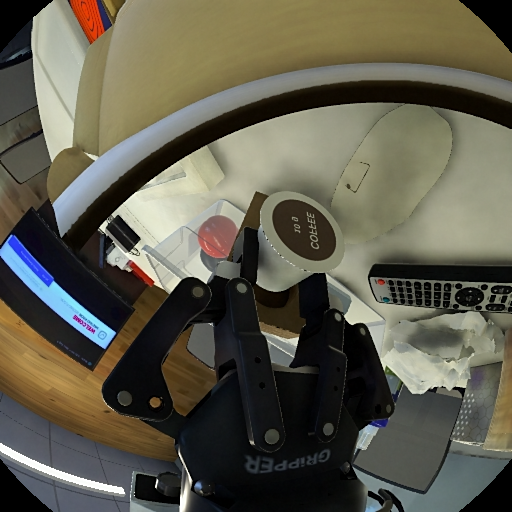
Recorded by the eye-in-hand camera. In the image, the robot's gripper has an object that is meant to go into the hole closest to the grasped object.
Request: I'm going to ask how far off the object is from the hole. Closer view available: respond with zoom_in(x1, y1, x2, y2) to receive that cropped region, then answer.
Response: zoom_in(210, 210, 330, 330)
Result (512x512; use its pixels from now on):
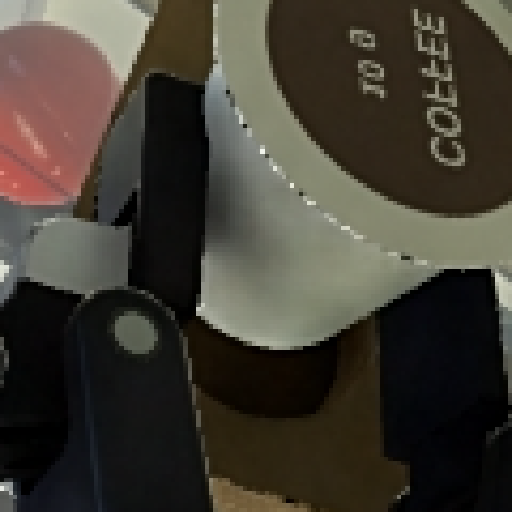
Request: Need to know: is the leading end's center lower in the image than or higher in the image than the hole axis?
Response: Higher
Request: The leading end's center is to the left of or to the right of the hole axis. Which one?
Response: Left
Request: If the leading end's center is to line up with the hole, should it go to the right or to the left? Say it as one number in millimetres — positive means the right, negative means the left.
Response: 7.6
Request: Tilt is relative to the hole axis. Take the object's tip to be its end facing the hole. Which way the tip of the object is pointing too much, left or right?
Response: It points too much to the left.
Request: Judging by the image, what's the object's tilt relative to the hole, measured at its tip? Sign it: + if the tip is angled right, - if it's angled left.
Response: -10°
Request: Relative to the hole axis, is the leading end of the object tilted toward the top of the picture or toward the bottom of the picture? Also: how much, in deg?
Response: Down, 6°
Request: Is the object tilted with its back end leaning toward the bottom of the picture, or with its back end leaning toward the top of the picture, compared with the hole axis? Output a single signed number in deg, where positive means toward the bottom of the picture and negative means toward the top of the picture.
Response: -6
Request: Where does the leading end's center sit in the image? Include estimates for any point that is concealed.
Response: (263, 239)
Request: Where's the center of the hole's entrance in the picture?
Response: (273, 300)
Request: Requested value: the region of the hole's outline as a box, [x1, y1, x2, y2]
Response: [154, 191, 385, 418]
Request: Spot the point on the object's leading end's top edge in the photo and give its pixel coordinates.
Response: (255, 140)
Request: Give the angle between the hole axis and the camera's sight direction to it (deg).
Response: 24°
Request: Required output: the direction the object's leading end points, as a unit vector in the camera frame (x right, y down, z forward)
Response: [-0.35, 0.48, 0.81]
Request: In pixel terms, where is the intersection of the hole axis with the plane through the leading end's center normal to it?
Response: (310, 258)
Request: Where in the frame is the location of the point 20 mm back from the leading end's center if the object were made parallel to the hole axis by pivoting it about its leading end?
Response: (299, 187)
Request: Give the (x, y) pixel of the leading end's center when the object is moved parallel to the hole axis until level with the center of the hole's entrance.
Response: (232, 285)
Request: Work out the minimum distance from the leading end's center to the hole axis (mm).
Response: 8.0 mm
